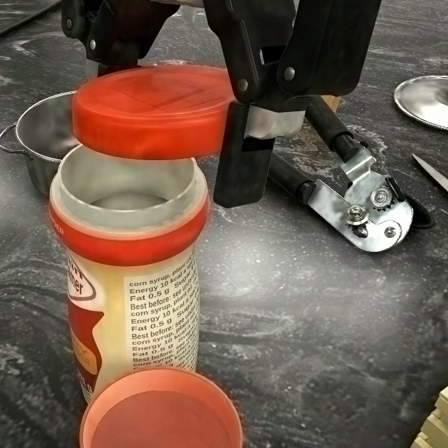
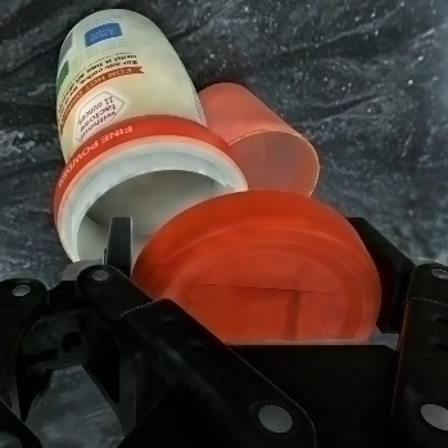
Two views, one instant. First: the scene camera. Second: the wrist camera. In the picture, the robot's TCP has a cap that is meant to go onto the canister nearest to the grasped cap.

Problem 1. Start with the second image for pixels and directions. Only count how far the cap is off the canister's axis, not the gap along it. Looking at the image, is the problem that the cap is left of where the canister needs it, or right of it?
It's right of it.
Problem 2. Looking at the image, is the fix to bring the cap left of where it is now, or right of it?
The fix is to bring it left.
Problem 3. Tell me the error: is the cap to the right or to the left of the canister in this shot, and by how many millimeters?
To the right, 21.8 millimeters
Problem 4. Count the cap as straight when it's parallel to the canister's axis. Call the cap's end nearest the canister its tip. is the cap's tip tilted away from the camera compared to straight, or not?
yes
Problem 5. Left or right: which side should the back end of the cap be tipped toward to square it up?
Right
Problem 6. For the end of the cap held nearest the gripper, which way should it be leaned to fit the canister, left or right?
right
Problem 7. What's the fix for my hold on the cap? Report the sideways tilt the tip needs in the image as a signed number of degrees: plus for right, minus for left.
-7°
